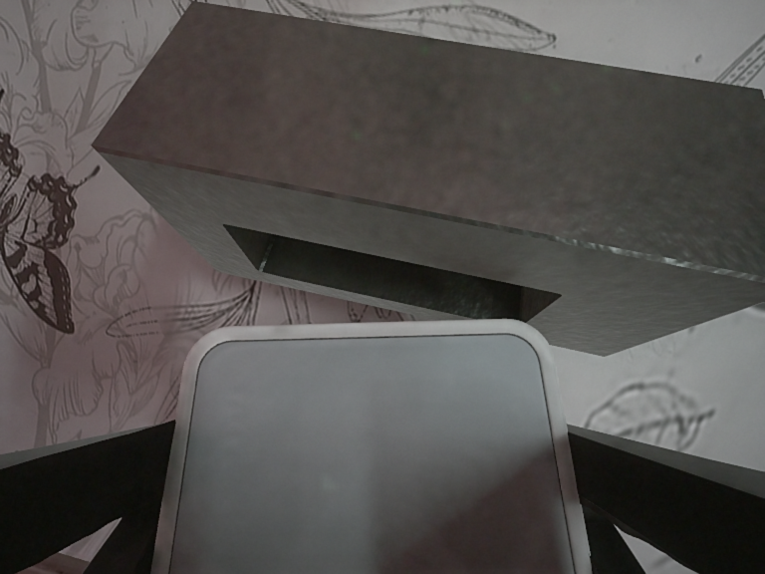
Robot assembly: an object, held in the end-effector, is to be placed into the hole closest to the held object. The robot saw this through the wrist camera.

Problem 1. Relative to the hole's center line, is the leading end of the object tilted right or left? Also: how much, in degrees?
Left, 15°
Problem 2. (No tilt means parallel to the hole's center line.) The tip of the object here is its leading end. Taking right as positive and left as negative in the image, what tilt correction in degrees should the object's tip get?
15°
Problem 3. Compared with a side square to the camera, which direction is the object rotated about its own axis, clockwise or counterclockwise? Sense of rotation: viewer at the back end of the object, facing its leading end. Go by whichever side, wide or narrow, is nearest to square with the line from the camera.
Counterclockwise
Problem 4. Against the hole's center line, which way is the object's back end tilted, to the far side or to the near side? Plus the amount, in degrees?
Far side, 2°
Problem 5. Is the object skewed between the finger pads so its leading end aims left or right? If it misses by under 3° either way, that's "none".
none
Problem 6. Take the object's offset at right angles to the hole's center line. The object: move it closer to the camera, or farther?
Closer
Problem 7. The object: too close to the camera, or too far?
Too far
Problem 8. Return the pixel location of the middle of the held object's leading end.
(370, 333)
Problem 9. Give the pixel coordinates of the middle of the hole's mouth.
(384, 281)
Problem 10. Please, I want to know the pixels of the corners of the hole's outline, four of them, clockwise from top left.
(221, 223), (563, 294), (518, 328), (257, 271)
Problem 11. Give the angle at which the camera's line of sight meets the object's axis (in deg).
78°
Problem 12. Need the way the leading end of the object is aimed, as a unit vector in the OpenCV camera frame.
[-0.02, -0.94, 0.34]
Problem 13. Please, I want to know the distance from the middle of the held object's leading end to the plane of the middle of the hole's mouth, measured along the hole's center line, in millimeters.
12.0 mm
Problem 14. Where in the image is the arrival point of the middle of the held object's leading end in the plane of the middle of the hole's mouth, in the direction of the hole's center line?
(383, 283)
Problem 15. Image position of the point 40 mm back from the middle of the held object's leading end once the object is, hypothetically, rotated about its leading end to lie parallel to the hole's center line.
(315, 554)
